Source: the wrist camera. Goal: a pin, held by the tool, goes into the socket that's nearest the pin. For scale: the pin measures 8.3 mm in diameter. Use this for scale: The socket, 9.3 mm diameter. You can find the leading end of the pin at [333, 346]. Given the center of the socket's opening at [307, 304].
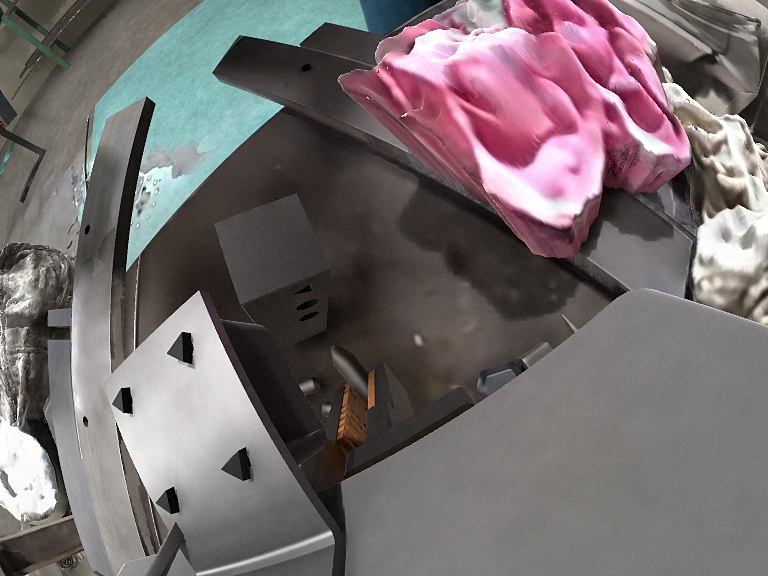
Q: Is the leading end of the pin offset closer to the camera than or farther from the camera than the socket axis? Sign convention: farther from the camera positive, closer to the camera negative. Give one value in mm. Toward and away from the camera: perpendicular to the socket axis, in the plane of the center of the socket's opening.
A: -2.1
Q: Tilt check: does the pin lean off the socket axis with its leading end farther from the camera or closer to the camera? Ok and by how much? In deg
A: 19 degrees closer
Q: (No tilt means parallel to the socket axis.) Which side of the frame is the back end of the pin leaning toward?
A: Right
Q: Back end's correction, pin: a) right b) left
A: b
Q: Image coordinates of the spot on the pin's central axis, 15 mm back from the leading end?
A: [358, 377]
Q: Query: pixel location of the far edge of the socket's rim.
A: [308, 307]
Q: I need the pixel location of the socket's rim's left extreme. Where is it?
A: [296, 309]
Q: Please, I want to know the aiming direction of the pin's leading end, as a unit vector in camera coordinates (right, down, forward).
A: [-0.58, -0.80, -0.15]
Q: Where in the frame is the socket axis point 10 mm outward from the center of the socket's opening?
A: [317, 328]
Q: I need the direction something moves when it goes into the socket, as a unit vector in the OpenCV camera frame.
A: [-0.44, -0.87, 0.22]
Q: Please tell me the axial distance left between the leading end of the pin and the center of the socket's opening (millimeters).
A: 18.6
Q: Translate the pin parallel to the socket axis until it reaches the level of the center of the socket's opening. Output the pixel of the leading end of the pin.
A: [312, 300]
